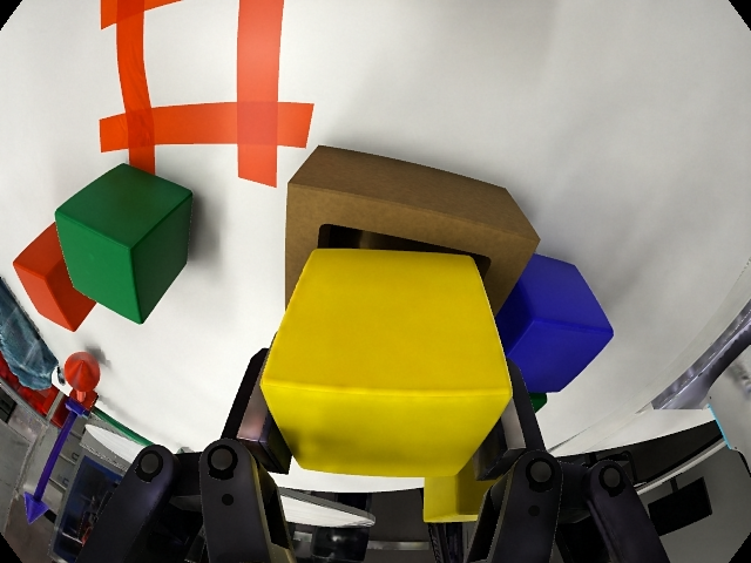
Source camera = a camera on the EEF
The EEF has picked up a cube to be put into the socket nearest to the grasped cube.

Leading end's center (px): (389, 310)
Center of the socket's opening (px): (391, 303)
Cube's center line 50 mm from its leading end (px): (387, 449)
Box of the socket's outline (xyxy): [310, 221, 495, 359]
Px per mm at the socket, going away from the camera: 2.0
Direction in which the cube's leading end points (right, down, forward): [0.04, -0.60, 0.80]
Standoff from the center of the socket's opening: 3 mm
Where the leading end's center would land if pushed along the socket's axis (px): (389, 305)
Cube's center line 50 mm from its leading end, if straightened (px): (383, 453)
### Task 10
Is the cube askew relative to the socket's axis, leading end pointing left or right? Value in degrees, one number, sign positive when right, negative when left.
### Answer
-1
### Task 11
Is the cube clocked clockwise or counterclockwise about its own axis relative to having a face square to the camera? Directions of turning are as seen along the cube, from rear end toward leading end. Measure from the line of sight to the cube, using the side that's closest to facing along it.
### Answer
Clockwise
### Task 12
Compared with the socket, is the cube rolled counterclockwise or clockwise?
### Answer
Counterclockwise
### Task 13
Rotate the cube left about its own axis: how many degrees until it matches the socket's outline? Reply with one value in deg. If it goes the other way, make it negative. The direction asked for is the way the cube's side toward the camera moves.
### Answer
-10
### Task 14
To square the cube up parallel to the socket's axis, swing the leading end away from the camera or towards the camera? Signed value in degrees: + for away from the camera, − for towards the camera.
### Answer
-3
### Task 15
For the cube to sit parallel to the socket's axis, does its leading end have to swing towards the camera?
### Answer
Yes
